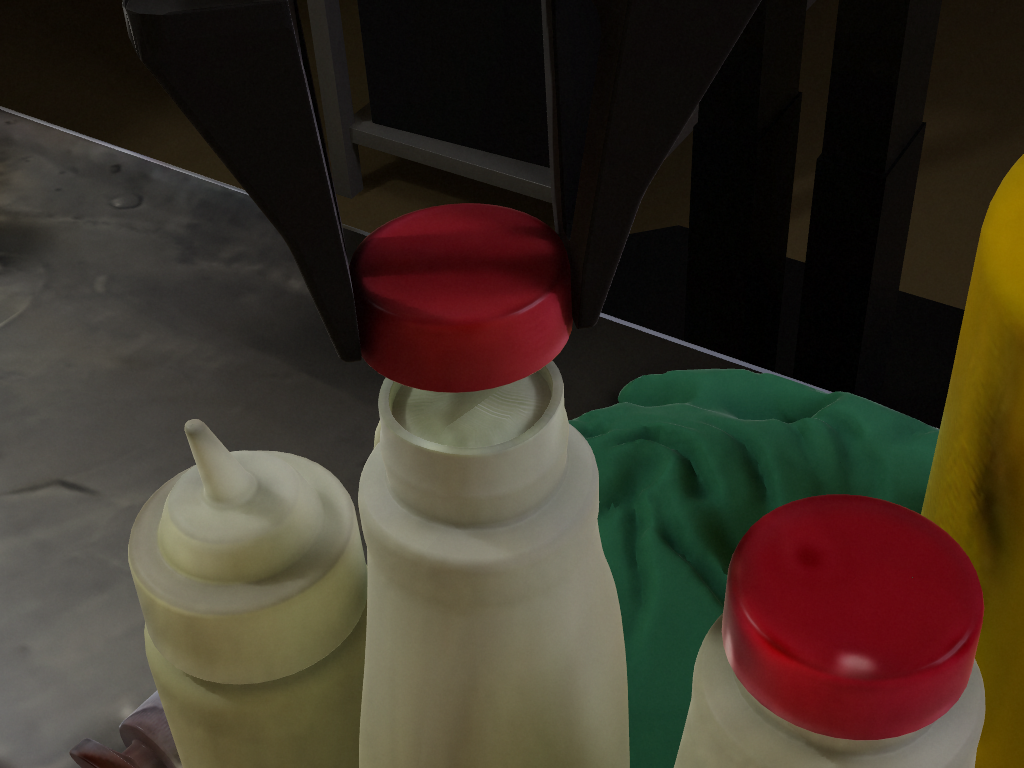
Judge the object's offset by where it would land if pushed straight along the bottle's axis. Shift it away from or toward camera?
Toward
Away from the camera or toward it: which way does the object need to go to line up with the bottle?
toward
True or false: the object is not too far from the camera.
False
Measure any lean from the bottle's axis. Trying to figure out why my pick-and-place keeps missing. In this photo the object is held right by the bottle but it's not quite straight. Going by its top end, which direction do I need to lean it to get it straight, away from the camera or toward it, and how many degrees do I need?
Toward the camera, 2°
